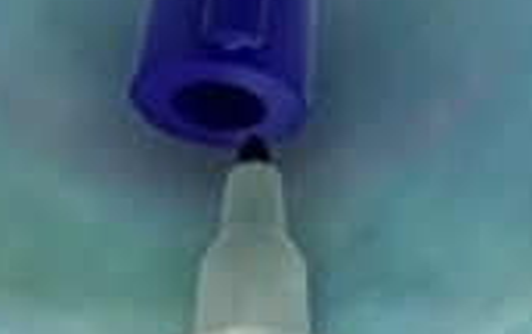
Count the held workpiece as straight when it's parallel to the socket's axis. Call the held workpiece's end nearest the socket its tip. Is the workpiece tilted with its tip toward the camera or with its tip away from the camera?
It's tilted 10° with its tip away from the camera.
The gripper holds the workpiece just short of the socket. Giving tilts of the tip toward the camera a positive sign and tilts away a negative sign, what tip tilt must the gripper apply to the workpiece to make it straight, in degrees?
+10°
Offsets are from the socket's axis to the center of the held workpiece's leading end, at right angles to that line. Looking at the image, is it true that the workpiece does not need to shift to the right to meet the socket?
Yes
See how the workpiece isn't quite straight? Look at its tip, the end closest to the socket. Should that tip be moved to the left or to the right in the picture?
Right
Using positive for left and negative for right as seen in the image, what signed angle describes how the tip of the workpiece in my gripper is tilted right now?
3°
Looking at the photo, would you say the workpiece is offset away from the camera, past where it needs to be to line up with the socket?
No
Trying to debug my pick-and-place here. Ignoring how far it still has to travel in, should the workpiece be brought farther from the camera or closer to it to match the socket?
Farther
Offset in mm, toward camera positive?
3.6 mm
